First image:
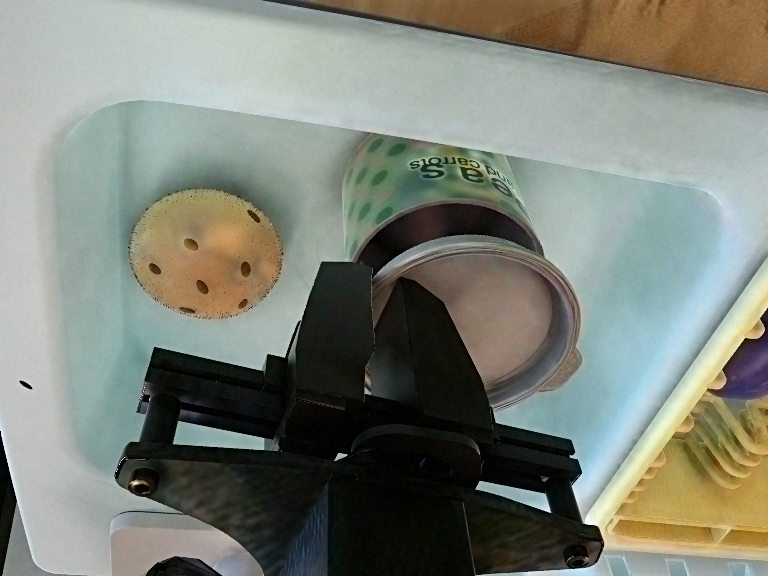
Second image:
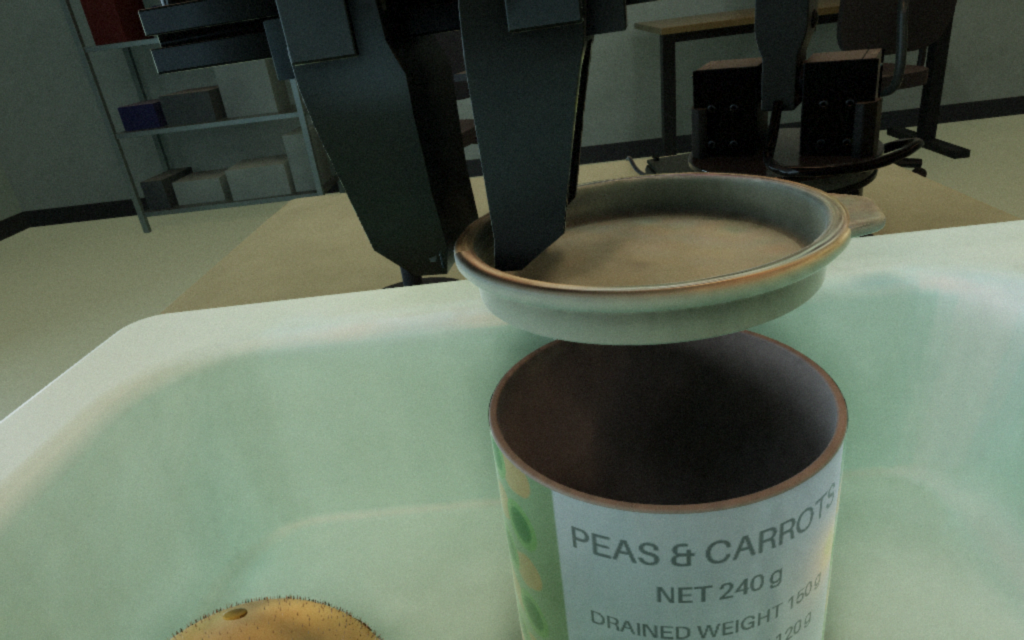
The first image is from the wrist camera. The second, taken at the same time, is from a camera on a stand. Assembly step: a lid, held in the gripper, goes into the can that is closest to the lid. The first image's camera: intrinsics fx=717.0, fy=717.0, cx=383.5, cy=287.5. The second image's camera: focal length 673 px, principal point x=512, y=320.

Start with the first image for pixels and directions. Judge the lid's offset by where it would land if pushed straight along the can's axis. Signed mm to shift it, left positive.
1 mm

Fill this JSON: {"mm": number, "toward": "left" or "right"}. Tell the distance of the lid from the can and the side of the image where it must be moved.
{"mm": 1, "toward": "left"}

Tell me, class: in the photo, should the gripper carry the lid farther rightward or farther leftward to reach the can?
It should carry it farther leftward.

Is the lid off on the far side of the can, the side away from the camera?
No
